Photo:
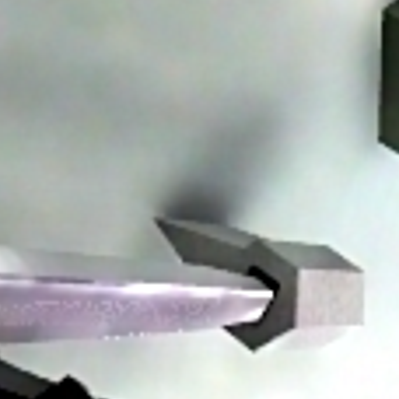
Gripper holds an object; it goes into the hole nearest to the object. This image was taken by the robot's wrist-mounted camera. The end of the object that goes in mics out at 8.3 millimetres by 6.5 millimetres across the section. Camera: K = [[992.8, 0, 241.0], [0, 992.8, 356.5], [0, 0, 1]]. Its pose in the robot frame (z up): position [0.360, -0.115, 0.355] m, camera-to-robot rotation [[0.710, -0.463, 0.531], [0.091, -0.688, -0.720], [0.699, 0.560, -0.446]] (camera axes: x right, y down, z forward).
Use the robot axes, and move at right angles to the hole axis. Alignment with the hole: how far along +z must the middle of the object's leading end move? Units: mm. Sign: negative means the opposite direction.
-3.3

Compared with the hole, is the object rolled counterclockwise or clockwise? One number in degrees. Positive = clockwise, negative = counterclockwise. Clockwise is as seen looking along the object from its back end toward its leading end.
7.0

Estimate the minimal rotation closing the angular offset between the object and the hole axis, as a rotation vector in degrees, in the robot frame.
[0, 0, 0]

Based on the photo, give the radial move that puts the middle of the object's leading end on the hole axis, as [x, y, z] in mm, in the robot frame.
[-0.8, -1.3, -3.3]

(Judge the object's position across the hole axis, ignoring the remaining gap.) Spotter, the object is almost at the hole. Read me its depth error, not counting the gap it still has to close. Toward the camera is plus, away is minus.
+3.6 mm

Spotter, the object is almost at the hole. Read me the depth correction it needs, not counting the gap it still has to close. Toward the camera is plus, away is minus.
-3.6 mm

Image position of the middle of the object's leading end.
(256, 299)

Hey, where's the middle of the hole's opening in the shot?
(254, 296)

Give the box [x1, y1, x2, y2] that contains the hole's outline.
[228, 262, 281, 329]

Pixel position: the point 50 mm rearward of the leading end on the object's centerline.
(41, 296)

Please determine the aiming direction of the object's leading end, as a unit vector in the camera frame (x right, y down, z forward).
[0.56, -0.04, 0.83]

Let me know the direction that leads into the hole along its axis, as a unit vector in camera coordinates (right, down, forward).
[0.56, -0.05, 0.82]

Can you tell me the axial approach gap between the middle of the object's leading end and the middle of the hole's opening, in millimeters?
4.9 mm

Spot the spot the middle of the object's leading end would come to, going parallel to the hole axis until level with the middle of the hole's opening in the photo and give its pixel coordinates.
(272, 299)

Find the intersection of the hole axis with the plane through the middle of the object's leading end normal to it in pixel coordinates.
(238, 295)
